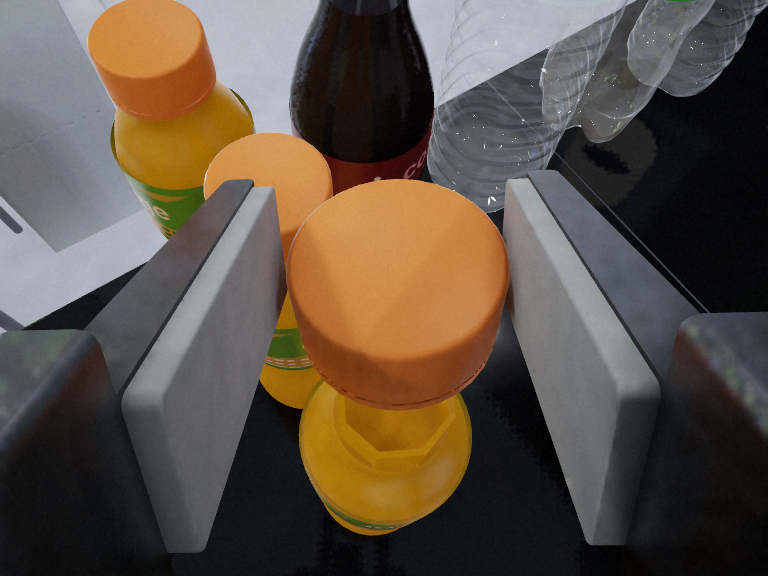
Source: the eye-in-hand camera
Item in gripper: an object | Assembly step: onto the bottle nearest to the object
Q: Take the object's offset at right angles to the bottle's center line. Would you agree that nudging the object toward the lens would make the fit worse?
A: No
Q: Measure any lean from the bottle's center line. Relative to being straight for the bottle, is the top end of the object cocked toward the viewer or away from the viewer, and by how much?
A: Away from the viewer, 7°
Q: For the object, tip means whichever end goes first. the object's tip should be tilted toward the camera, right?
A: no
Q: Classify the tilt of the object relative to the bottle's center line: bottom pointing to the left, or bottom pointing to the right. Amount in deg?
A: 6° right
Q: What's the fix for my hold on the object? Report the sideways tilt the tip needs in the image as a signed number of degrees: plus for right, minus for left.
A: -6°
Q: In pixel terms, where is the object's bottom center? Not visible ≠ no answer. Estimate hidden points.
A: [398, 318]
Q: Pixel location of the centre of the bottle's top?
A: [395, 398]
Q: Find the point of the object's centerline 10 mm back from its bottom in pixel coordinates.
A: [397, 286]
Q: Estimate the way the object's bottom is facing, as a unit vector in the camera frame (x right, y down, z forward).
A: [0.03, 0.53, 0.85]
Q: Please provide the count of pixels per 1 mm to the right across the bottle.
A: 4.6
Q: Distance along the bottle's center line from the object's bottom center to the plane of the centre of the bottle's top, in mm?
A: Hard to tell when looking along the axis: roughly 28 to 42 mm. A side view would settle it.
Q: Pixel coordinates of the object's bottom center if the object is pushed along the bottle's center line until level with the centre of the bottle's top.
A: [386, 376]
